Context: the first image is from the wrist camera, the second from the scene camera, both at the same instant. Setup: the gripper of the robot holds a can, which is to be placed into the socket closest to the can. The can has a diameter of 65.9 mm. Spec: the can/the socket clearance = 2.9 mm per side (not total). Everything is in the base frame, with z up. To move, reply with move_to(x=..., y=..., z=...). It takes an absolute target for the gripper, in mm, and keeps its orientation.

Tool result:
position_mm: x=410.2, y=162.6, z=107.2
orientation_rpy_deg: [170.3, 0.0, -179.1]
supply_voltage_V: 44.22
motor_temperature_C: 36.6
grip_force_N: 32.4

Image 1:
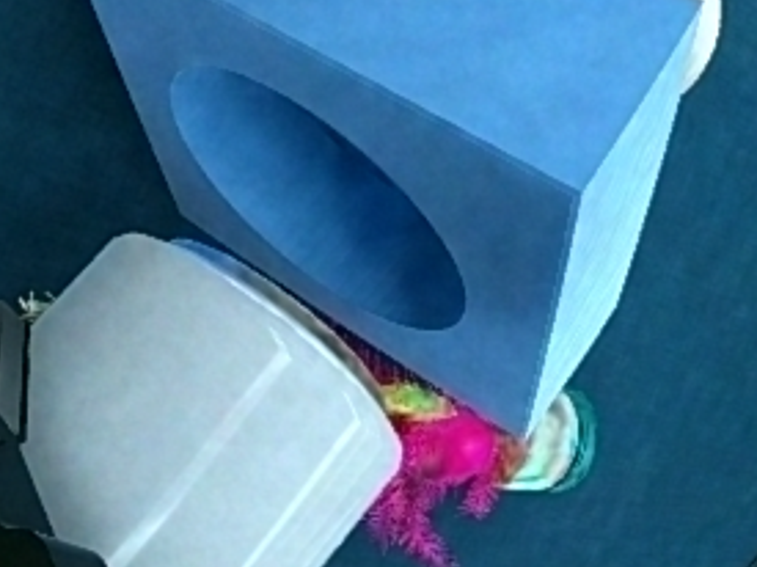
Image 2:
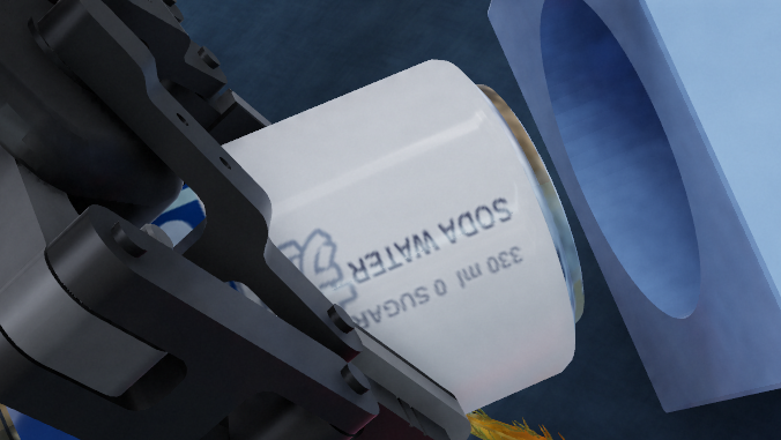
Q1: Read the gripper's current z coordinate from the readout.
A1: 107.2
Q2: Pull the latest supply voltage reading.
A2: 44.22 V
